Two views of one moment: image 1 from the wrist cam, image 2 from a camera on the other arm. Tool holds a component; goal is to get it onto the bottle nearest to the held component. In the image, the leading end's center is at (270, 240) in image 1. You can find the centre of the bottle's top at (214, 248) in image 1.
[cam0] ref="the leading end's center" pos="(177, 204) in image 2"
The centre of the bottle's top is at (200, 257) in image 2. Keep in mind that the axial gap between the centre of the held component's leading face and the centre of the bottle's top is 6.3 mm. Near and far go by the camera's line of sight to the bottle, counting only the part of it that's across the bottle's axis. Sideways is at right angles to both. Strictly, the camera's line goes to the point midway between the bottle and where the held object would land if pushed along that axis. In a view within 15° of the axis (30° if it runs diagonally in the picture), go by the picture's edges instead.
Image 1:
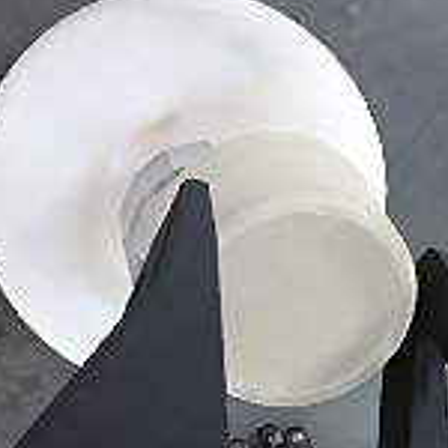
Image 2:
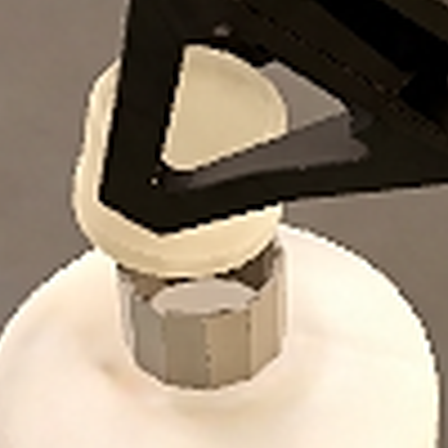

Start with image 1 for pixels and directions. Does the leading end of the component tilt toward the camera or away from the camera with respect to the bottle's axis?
Toward

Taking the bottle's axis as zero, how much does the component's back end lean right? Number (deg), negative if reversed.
-6

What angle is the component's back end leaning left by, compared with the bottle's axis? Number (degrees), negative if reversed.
6
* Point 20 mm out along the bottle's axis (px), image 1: (233, 284)
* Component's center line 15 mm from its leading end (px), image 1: (285, 279)
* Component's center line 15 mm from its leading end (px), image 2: (185, 149)
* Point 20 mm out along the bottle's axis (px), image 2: (195, 182)
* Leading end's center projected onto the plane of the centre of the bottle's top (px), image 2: (179, 227)
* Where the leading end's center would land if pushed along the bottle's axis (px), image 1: (263, 231)

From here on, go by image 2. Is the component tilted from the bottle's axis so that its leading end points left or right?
Left

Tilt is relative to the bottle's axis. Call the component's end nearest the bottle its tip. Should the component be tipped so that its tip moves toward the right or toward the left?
Its tip should move toward the right.

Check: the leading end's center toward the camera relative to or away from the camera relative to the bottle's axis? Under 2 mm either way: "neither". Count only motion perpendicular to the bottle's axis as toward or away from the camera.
Away
